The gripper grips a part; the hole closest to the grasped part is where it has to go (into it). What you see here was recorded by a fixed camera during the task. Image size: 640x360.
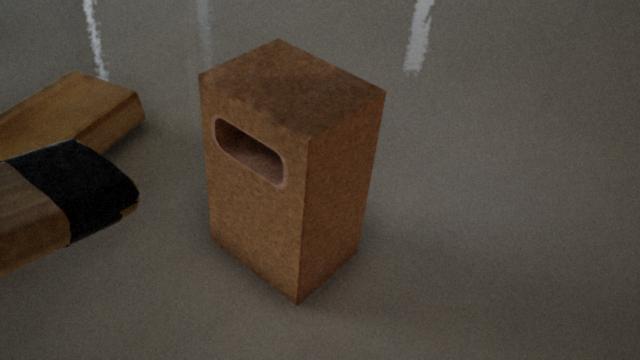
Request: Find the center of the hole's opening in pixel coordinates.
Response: x=247, y=151

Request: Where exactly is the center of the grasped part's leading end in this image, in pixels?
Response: x=106, y=173

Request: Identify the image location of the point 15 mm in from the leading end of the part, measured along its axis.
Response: x=50, y=195

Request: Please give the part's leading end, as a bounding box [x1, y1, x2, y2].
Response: [73, 137, 142, 210]

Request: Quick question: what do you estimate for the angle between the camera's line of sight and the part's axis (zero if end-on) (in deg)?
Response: 60.4°

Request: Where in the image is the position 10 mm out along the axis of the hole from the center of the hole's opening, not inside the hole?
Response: x=221, y=167

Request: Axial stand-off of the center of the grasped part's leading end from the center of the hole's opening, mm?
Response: 35 mm

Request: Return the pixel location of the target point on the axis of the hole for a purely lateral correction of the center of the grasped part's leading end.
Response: x=142, y=214

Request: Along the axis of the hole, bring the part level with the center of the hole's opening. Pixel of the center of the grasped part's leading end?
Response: x=215, y=116

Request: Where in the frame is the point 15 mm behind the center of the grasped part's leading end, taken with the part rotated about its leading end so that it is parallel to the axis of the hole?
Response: x=49, y=203

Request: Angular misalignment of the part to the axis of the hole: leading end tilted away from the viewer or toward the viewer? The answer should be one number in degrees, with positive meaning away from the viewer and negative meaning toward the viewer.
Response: 10.4

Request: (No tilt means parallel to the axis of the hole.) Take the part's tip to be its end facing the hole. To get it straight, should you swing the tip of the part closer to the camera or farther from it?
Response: closer

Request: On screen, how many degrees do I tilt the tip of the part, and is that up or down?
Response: 4.9°, up

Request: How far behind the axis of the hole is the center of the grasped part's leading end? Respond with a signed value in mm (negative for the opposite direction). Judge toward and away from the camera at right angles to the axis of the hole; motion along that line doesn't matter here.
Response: 6

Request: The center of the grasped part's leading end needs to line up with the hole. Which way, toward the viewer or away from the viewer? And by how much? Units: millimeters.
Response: Toward, 6 mm

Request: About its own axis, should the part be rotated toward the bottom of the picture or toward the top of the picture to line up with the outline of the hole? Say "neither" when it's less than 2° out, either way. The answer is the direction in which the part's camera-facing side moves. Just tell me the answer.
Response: Up

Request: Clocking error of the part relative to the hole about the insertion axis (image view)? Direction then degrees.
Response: CW 3.2 deg

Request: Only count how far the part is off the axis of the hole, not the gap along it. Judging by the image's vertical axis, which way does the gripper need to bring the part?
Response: Down

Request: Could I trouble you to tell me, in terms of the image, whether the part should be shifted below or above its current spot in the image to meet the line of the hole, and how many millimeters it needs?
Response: Below, 13 mm
